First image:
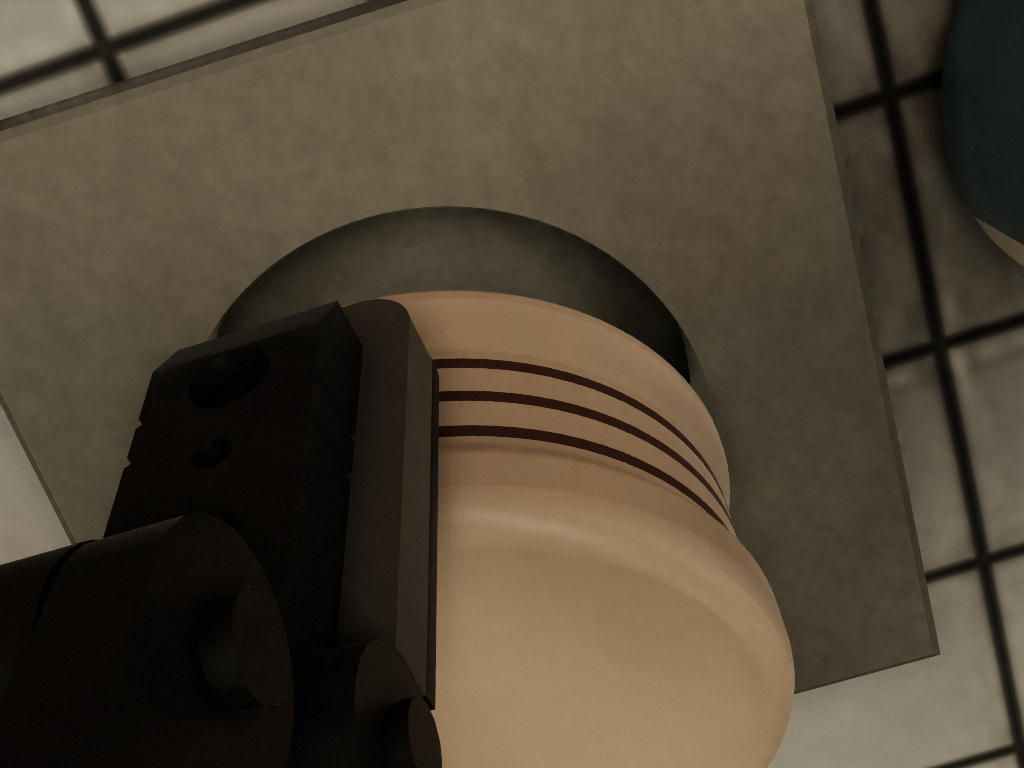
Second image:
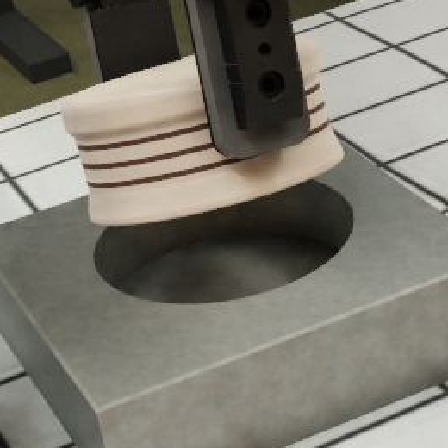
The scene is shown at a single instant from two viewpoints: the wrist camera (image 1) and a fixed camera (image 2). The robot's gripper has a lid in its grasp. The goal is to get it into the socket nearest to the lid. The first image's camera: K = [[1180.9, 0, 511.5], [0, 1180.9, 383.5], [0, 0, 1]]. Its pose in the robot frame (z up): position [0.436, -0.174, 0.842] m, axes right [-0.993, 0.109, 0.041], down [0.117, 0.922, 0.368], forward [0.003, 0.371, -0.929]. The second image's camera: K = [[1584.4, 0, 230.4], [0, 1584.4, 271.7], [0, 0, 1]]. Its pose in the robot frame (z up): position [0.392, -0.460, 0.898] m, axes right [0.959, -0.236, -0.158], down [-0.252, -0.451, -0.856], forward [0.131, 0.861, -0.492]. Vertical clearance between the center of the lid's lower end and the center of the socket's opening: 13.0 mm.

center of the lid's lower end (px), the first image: [443, 523]
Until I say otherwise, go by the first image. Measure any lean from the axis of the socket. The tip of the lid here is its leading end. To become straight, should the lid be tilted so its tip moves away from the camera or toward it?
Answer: It should be tilted so its tip moves away from the camera.
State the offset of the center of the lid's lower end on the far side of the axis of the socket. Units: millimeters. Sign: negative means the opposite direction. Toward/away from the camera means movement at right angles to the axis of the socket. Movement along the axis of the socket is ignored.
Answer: 0
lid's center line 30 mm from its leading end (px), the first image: [459, 754]
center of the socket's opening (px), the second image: [222, 234]
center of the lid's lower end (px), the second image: [217, 187]
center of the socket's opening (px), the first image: [450, 470]
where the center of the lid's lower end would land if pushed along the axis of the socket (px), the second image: [225, 233]
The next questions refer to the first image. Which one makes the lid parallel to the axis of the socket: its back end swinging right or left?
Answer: left
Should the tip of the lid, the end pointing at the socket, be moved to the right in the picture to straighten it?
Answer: Yes
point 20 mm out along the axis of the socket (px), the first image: [449, 551]
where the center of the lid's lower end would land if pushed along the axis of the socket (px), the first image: [444, 472]
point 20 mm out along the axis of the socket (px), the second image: [209, 163]
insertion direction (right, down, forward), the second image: [0.16, 0.86, 0.49]
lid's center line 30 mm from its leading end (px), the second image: [186, 69]
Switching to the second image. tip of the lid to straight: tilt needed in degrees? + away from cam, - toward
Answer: +18°
